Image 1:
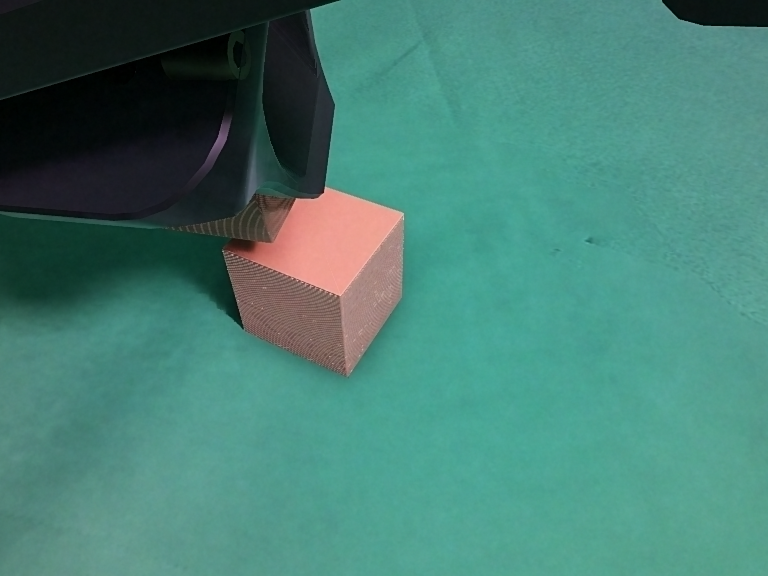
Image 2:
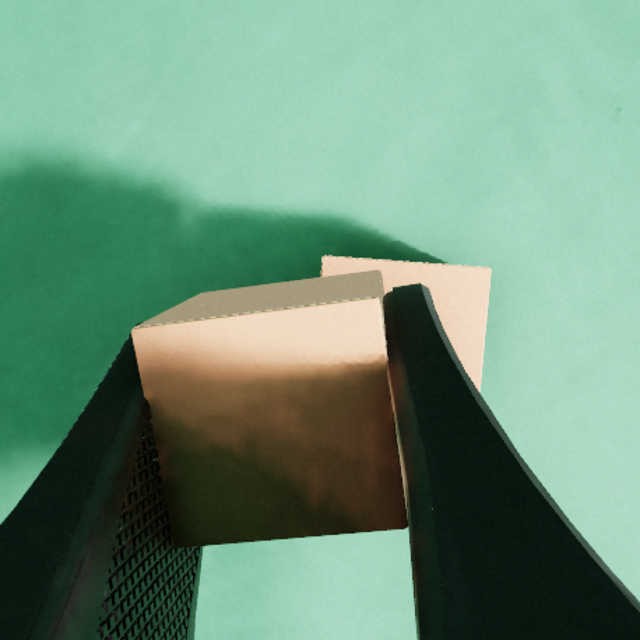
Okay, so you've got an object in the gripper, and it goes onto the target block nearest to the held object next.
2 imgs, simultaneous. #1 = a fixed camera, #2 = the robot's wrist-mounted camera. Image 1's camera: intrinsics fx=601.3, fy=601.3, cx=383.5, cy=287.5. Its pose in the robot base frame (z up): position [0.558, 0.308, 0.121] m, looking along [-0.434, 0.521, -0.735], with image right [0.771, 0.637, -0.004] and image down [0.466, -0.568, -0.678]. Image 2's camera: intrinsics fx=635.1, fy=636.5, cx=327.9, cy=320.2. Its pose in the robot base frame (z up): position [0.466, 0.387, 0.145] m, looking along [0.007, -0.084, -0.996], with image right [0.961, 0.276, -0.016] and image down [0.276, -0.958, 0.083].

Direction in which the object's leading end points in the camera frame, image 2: [0.09, -0.19, 0.98]
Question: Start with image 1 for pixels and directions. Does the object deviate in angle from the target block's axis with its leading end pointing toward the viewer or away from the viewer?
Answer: Away
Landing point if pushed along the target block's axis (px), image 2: [304, 359]
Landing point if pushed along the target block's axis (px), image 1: [242, 218]
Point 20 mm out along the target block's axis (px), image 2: [413, 358]
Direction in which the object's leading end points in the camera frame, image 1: [0.12, 0.62, 0.78]
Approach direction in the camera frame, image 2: [0.02, -0.08, 1.00]
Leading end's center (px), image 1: [235, 187]
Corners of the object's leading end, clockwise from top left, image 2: [199, 292], [381, 268], [403, 441], [228, 458]
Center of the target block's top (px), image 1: [315, 229]
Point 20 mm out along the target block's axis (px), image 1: [306, 155]
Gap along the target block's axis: 9.0 mm
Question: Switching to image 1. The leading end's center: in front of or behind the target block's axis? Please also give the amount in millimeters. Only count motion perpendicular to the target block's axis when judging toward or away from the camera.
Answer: Behind, 7.9 mm
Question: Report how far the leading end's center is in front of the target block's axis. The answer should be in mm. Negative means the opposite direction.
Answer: -7.9
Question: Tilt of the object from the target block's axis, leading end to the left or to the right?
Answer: Right
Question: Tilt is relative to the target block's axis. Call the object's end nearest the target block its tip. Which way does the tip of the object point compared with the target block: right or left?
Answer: Right
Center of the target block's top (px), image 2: [400, 343]
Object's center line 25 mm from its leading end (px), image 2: [276, 417]
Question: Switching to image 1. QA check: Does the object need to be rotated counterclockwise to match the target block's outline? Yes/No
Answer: No
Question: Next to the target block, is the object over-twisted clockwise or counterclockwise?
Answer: counterclockwise
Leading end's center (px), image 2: [302, 367]
